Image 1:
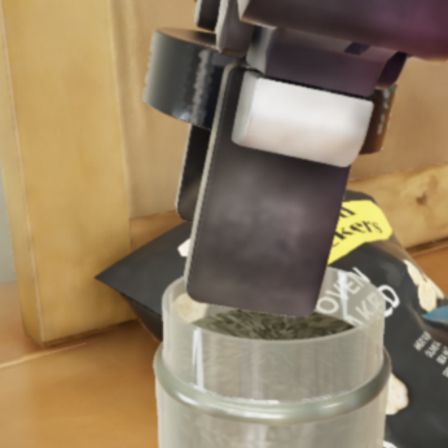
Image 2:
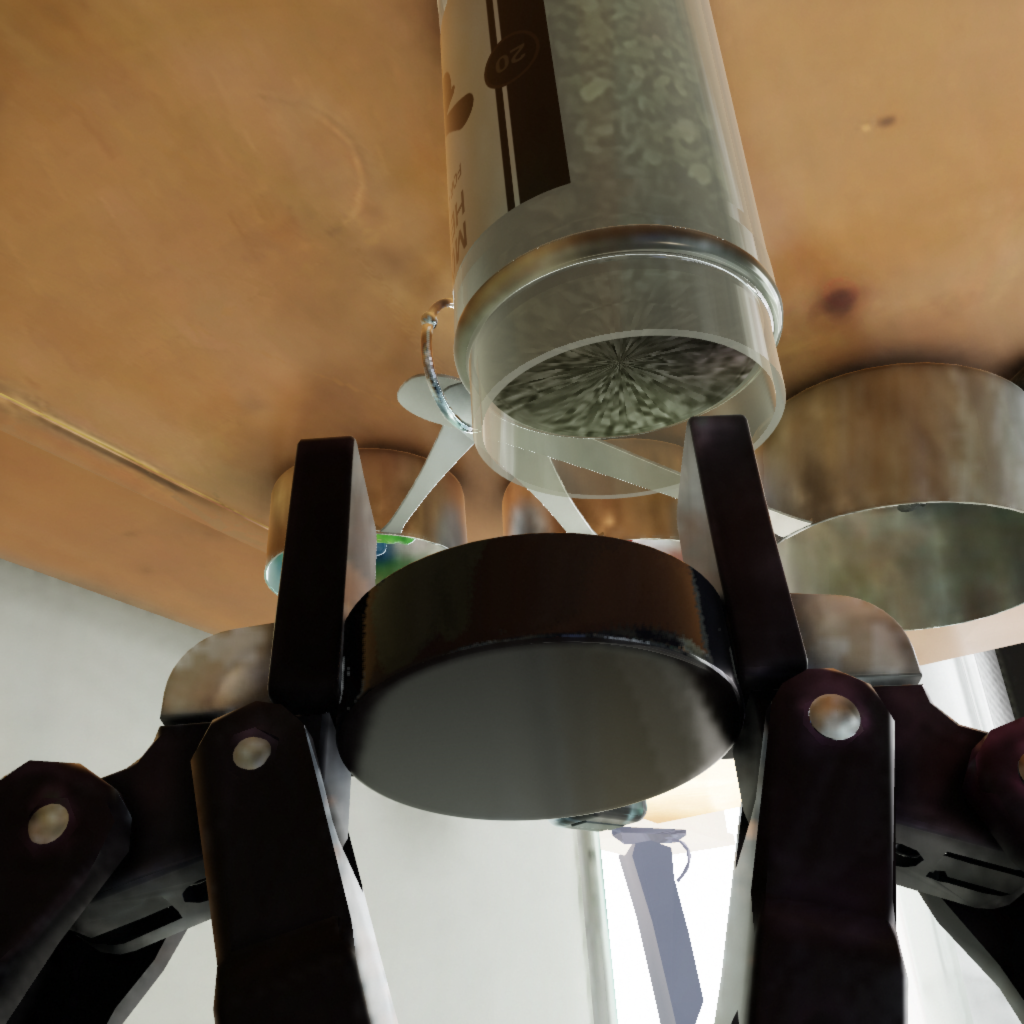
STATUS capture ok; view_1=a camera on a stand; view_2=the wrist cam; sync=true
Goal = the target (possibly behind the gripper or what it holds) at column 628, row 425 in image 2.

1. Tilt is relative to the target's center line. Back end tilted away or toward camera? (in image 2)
toward
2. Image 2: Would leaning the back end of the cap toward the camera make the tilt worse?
Yes
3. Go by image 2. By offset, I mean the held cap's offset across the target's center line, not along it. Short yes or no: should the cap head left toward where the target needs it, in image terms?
No
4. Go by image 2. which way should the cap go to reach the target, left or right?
right
